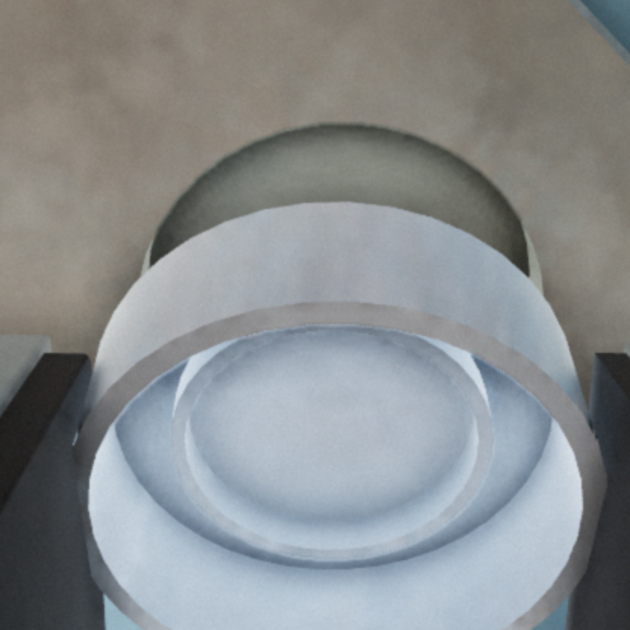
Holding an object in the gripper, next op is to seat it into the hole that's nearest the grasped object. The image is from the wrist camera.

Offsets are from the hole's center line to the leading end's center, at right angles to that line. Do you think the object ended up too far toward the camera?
Yes
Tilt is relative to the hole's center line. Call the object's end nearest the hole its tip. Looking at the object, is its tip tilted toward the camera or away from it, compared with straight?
toward
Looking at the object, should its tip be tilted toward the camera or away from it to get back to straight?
away
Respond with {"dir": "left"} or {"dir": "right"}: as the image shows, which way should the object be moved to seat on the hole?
{"dir": "right"}
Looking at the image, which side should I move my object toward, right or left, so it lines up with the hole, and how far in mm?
Right, 0.8 mm
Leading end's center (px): (329, 402)
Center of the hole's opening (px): (337, 321)
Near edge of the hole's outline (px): (332, 122)
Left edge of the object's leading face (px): (97, 406)
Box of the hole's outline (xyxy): [136, 122, 542, 489]
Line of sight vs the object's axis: 39 deg
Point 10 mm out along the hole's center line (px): (339, 373)
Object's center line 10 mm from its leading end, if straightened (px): (330, 478)
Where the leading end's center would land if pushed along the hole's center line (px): (327, 297)
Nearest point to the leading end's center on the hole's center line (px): (341, 429)
